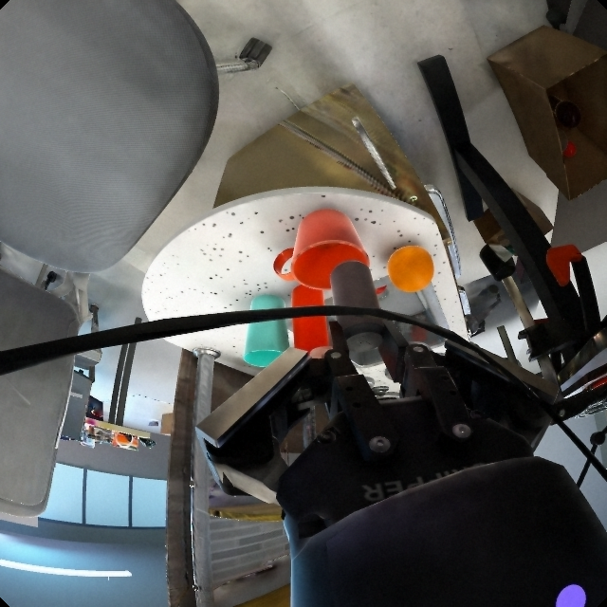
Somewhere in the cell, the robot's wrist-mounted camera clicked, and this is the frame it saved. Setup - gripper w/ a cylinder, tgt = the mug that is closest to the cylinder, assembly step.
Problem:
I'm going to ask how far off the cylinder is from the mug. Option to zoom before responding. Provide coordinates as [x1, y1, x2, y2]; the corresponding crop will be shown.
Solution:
[260, 190, 470, 400]
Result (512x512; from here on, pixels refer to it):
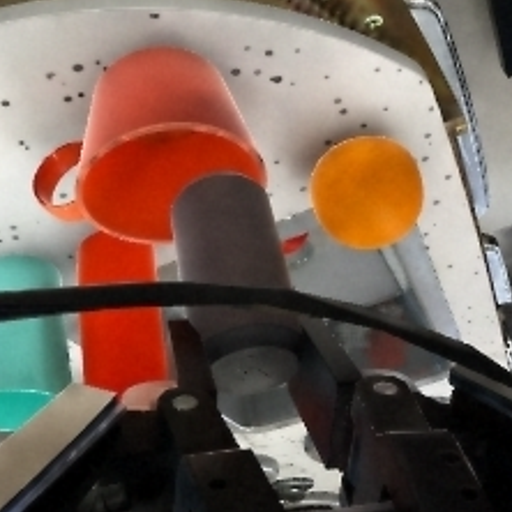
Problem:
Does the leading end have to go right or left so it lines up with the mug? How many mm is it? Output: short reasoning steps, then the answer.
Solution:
Leading end at (218, 200), mug at (171, 190)
Gap along the axis ≈ 14.4 mm
Pushed straight in, it lands at (211, 161)
Its miss has a component of 43.5 px right
Scale that way ≈ 3.4 px/mm
Offset = 43.5 / 3.4 = 12.8 mm
Answer: Left, 12.8 mm
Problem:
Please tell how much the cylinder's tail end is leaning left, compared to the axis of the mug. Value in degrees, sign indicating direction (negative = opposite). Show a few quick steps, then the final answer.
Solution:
Leading end at (218, 200)
50 mm back along its center line: (249, 356)
If it were straight, that would be at (244, 366)
The difference has a component of 5.4 px right
At about 4.22 px/mm, that's 5.4 / 4.22 = 1.3 mm
Its tail end leans asin(1.3 / 50) = 1° that way, so its leading end points left
Answer: -1
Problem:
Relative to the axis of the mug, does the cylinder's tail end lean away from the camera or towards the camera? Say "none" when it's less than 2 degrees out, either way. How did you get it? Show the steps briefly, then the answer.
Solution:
Leading end at (218, 200)
50 mm back along its center line: (249, 356)
If it were straight, that would be at (244, 366)
The difference has a component of 8.4 px towards the camera
At about 1.74 px/mm, that's 8.4 / 1.74 = 4.8 mm
Its tail end leans asin(4.8 / 50) = 6° that way, so its leading end points away from the camera
Answer: Towards
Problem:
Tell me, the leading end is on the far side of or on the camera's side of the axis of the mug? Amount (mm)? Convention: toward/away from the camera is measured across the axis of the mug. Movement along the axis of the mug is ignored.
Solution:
Camera's side, 10.8 mm
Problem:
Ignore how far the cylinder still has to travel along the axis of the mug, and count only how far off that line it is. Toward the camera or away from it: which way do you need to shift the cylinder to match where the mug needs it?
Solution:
Away
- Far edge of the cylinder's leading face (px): (221, 229)
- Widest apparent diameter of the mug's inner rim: 178 px
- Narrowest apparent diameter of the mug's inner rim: 111 px
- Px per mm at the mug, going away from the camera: 2.1
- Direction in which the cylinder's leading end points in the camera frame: [-0.05, -0.79, 0.61]
